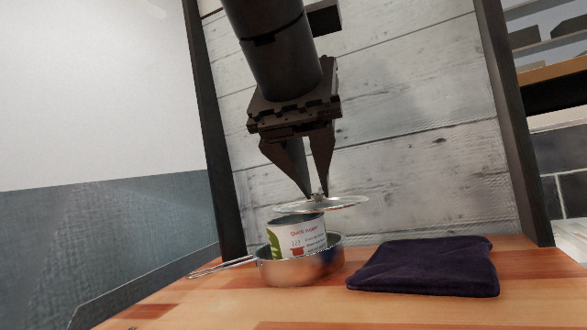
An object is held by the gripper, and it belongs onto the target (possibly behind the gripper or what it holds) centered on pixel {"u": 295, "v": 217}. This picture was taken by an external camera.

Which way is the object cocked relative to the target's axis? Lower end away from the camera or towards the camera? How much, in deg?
1 degree towards
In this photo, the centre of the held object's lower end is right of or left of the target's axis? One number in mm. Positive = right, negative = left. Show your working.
Lower end at [319, 206], target at [295, 217]
Gap along the axis ≈ 8.6 mm
Pushed straight on, it lands at [321, 215]
Its miss has a component of 25.9 px right
Scale that way ≈ 0.98 px/mm
Offset = 25.9 / 0.98 = 26.4 mm
Final answer: 26.4
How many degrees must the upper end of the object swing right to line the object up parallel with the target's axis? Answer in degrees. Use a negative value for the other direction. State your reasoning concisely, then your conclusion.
Lower end at [319, 206]
10 mm back along its center line: [318, 196]
If it were straight, that would be at [317, 196]
The difference has a component of 0.7 px right
At about 1.01 px/mm, that's 0.7 / 1.01 = 0.7 mm
Its upper end leans asin(0.7 / 10) = 4° that way, so its lower end points left
Final answer: -4
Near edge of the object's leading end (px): [322, 212]
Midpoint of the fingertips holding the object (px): [317, 194]
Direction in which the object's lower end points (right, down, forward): [0.13, 0.99, -0.03]
